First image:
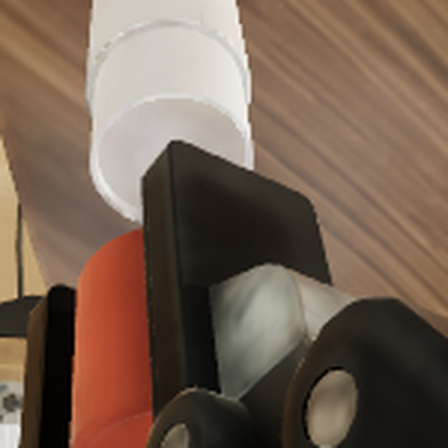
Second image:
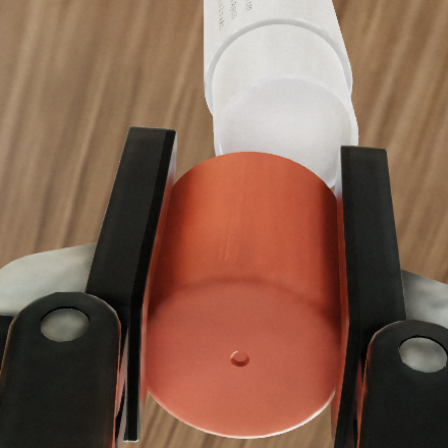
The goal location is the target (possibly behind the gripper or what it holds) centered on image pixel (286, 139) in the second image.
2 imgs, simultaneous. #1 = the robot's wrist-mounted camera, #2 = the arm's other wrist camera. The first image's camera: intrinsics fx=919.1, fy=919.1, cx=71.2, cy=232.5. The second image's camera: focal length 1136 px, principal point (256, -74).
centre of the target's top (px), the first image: (171, 163)
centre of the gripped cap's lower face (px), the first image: (179, 292)
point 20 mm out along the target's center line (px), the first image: (176, 254)
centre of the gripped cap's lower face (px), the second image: (252, 230)
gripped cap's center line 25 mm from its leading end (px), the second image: (240, 354)
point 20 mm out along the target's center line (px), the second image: (296, 209)
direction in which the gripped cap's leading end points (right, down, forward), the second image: [0.06, -0.37, 0.93]
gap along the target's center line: 19.0 mm
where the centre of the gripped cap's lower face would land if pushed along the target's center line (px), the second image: (246, 162)
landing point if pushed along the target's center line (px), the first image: (174, 205)
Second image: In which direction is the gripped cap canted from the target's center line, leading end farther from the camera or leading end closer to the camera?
closer
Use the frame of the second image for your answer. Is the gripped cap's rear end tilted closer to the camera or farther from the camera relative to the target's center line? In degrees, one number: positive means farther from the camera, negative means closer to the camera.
+2
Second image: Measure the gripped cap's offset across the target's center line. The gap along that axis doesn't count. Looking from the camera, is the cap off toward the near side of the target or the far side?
Far side
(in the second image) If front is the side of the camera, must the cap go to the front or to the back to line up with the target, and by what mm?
To the front, 3.2 mm.
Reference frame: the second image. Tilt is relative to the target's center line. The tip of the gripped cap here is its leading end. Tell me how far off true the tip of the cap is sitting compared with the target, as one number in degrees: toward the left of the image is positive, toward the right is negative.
-6°
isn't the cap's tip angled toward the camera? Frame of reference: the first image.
yes
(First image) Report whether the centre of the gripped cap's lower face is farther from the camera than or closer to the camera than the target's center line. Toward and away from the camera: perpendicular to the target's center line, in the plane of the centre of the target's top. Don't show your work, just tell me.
farther
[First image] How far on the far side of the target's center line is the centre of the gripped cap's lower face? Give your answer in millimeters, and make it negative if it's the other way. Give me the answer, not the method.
+7.4
